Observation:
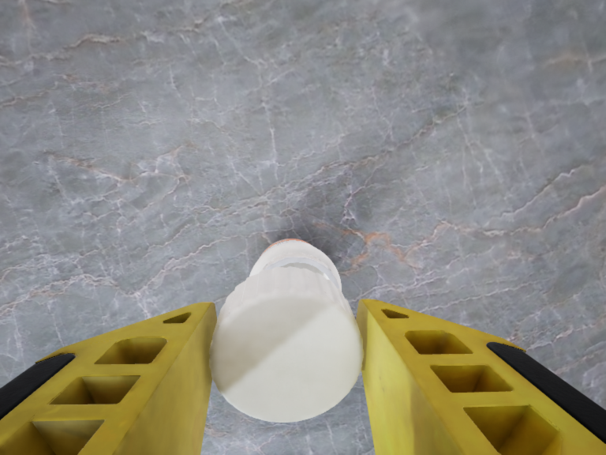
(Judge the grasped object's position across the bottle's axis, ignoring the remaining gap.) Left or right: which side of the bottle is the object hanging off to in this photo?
left
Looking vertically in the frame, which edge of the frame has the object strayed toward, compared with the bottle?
The bottom edge
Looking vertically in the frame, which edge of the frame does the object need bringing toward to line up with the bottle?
The top edge
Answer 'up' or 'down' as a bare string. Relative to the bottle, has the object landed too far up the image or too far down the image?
down
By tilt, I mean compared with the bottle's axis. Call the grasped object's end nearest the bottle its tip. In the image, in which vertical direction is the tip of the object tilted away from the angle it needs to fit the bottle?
Up
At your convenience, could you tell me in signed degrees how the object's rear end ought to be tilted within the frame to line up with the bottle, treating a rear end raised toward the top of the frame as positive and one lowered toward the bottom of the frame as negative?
+15°
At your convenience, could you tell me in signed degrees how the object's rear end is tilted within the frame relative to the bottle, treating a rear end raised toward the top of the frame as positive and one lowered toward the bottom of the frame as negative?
-15°
